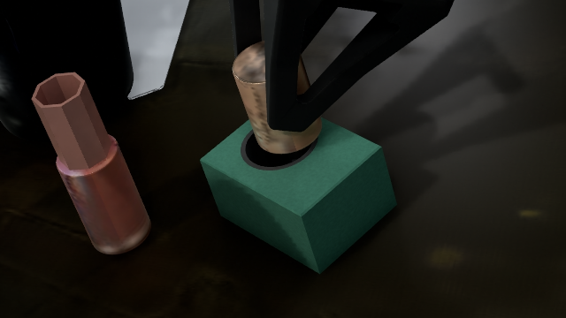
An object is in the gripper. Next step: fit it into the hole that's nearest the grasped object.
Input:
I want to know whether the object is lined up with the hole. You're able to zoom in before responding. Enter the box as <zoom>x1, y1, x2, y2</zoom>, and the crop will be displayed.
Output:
<zoom>170, 50, 360, 240</zoom>
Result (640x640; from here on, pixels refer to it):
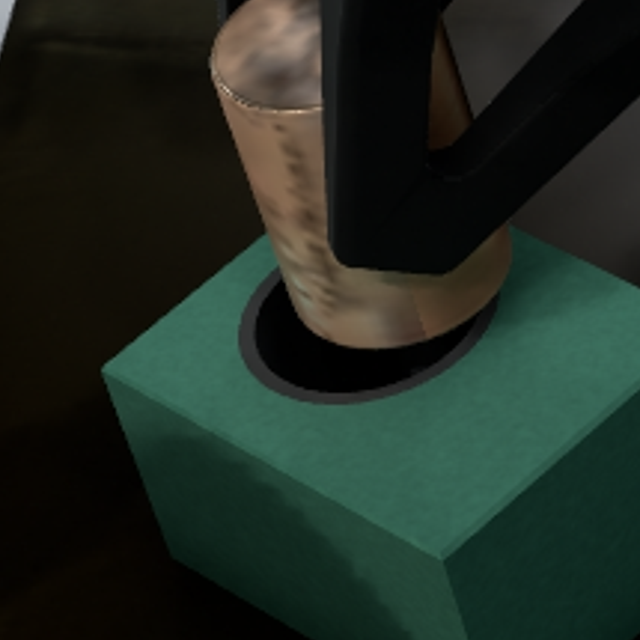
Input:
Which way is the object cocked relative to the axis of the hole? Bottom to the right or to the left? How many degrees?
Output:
Right, 1°
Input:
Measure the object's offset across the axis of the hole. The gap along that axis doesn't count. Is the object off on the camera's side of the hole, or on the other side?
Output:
the other side
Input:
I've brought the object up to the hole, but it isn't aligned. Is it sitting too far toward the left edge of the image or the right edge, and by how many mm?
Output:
The right edge, 5 mm
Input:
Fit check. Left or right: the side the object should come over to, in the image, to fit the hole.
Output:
Left
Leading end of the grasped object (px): [403, 274]
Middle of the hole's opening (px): [368, 311]
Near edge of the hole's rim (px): [391, 384]
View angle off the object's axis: 51°
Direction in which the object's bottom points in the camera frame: [0.25, 0.72, 0.64]
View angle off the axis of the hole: 50°
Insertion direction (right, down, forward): [0.24, 0.72, 0.65]
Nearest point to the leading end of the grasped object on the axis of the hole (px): [363, 295]
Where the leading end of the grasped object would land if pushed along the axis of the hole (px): [408, 289]
